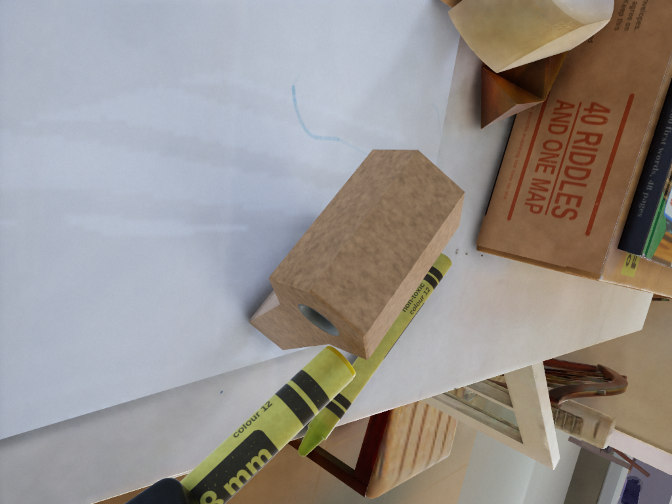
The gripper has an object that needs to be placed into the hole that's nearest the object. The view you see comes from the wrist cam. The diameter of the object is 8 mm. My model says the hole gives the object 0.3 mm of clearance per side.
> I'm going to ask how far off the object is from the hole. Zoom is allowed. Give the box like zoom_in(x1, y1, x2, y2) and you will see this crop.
zoom_in(200, 270, 430, 500)
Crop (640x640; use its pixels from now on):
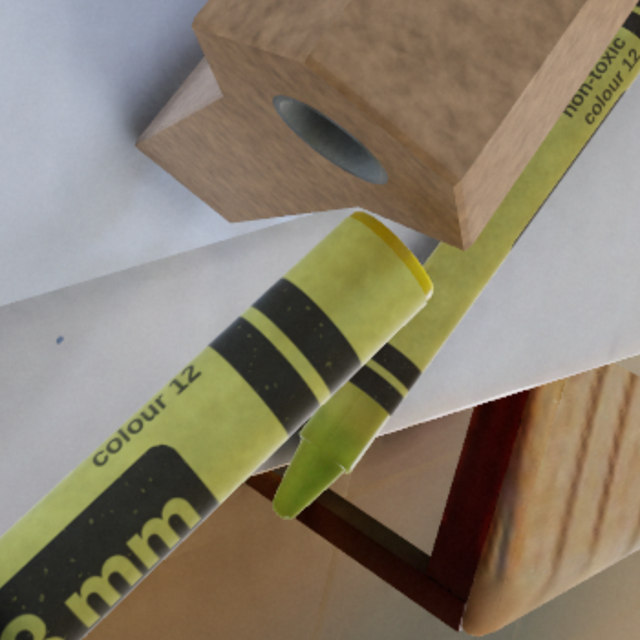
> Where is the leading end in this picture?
(395, 251)
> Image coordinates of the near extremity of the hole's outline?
(337, 126)
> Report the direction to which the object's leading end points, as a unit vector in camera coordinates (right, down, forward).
[0.72, -0.61, 0.34]
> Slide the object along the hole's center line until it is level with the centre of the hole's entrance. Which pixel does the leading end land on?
(424, 209)
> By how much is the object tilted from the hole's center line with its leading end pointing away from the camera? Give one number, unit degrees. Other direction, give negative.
0
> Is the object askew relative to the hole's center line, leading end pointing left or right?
Right
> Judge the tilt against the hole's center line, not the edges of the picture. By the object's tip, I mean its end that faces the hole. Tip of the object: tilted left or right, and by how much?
Right by 11°
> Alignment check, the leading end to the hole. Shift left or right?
Left
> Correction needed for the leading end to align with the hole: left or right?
Left
